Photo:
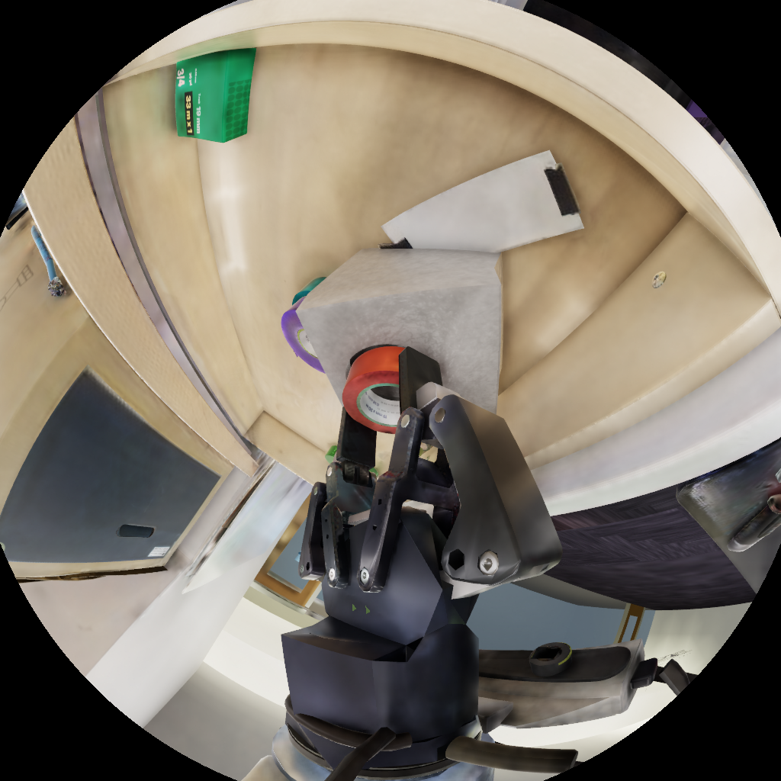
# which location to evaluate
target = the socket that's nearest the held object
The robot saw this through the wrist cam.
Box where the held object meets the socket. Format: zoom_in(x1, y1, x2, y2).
zoom_in(300, 260, 500, 460)
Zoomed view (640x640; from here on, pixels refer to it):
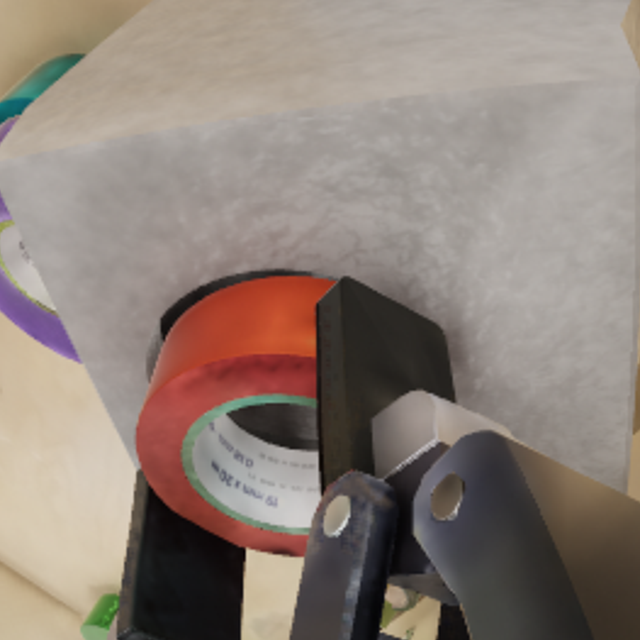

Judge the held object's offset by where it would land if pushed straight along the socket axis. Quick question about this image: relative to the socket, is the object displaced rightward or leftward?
It's displaced rightward.

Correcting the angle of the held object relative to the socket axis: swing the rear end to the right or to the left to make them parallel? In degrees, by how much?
0 deg

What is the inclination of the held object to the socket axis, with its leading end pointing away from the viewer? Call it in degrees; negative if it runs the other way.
0

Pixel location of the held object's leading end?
(302,389)

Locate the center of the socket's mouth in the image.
(290,386)

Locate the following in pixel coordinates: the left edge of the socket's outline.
(144,361)

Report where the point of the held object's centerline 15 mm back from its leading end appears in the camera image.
(292,453)

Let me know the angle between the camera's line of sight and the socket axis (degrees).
46 deg

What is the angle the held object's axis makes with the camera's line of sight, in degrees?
46 deg

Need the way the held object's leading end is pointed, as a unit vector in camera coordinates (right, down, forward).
[0.12, -0.73, 0.67]

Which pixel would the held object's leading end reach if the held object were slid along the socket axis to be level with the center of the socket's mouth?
(302,386)
